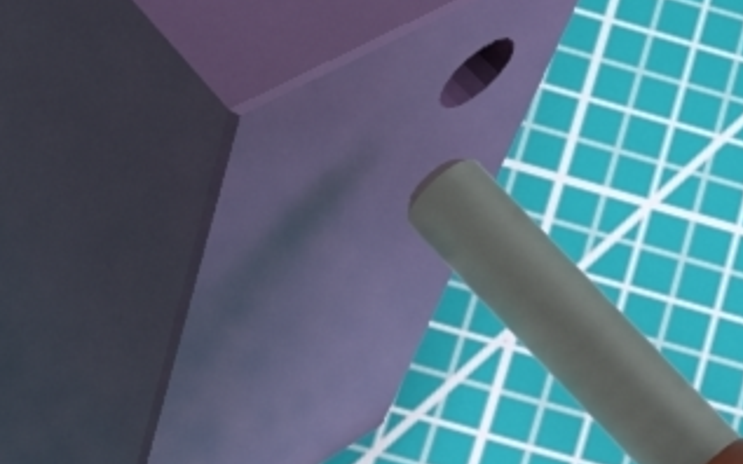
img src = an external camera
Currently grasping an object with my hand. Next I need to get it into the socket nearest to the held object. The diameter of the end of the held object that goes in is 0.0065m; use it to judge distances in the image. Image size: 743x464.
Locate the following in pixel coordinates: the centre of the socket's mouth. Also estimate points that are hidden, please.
(477, 73)

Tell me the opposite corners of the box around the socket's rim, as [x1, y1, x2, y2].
[439, 37, 514, 108]

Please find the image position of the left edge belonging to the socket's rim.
(440, 106)

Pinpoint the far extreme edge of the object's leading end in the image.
(445, 194)

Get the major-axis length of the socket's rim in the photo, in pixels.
96

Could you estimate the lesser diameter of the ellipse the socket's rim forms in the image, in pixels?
34

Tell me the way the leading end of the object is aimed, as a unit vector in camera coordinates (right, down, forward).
[-0.68, -0.71, 0.15]

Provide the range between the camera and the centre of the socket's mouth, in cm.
14.8 cm

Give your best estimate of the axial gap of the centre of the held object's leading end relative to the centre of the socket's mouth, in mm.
5.8

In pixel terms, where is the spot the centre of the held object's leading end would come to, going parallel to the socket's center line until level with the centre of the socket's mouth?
(383, 126)

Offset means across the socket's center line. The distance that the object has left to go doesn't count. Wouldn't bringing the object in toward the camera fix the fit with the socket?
No

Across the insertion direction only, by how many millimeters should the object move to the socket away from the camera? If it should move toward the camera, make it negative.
+4.8 mm

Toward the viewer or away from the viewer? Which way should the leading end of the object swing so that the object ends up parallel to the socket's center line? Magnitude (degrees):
0°

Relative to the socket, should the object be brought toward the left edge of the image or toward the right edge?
It should be brought toward the right edge.

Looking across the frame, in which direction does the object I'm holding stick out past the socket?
To the left.

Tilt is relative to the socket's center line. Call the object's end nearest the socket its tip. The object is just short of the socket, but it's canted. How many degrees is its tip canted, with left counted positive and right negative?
+2°
